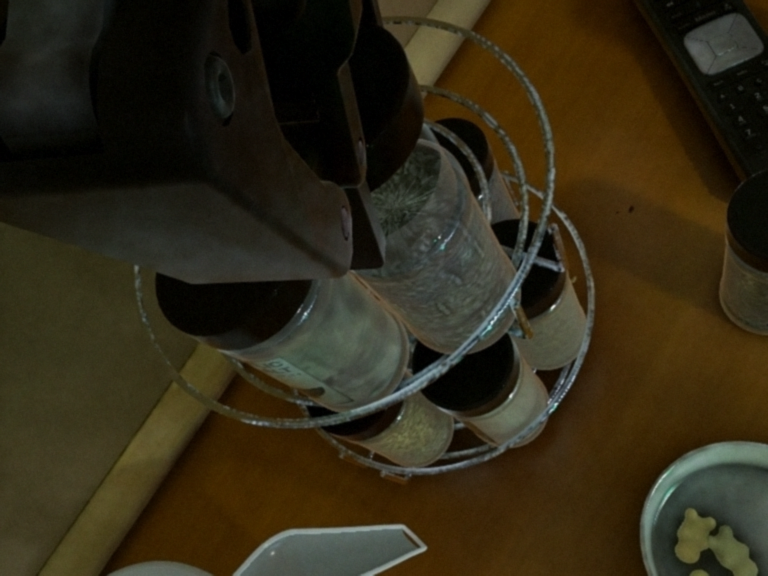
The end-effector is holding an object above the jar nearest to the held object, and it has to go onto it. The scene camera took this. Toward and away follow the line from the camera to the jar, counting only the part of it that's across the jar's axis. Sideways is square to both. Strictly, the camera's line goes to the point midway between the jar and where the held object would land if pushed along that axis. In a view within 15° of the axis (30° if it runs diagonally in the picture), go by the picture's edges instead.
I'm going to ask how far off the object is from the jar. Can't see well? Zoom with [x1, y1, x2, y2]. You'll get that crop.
[190, 0, 610, 420]
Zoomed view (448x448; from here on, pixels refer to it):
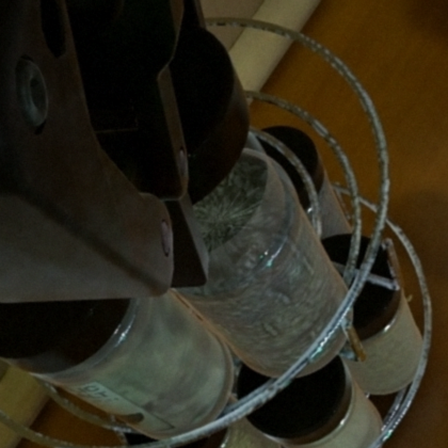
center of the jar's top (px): [212, 216]
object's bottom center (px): [151, 138]
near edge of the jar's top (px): [255, 272]
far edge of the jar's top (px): [174, 166]
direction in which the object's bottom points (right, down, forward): [0.31, 0.43, 0.85]
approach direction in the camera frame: [0.38, 0.38, 0.84]
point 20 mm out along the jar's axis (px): [181, 174]
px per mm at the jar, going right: 3.8
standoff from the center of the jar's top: 36.2 mm
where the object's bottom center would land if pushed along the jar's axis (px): [213, 219]
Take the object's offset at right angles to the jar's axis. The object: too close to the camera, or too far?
Too close
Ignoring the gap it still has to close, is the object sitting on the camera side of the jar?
Yes
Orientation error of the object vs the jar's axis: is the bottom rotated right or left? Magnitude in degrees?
left, 5 degrees
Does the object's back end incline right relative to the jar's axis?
yes
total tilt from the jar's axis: 5 degrees
